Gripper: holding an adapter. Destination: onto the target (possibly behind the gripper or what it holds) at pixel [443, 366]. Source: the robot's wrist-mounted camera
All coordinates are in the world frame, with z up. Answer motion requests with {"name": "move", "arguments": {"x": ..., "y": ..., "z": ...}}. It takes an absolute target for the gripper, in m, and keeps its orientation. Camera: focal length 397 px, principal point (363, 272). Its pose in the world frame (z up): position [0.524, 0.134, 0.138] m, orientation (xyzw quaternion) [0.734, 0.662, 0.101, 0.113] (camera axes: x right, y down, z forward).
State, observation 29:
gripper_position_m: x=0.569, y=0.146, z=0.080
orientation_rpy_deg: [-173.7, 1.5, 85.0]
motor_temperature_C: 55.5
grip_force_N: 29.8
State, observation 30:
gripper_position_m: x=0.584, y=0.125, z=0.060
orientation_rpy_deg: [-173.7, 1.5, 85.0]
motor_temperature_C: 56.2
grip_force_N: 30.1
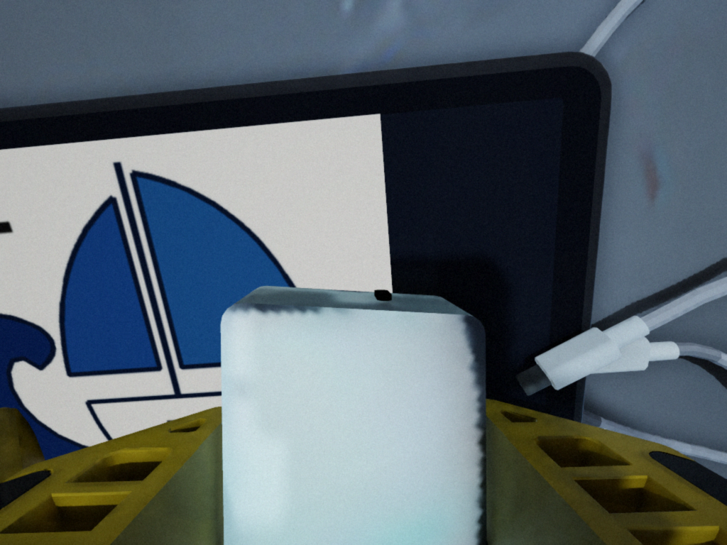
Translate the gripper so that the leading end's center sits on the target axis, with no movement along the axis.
{"name": "move", "arguments": {"x": 0.589, "y": 0.151, "z": 0.060}}
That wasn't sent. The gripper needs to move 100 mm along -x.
{"name": "move", "arguments": {"x": 0.484, "y": 0.125, "z": 0.060}}
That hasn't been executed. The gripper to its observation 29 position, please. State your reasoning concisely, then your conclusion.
Now at x=0.584, y=0.125, z=0.060
Move by x=-0.015, y=0.021, z=0.020
x: 0.584 - 0.015 = 0.569
y: 0.125 + 0.021 = 0.146
z: 0.060 + 0.020 = 0.080
=> {"name": "move", "arguments": {"x": 0.569, "y": 0.146, "z": 0.080}}
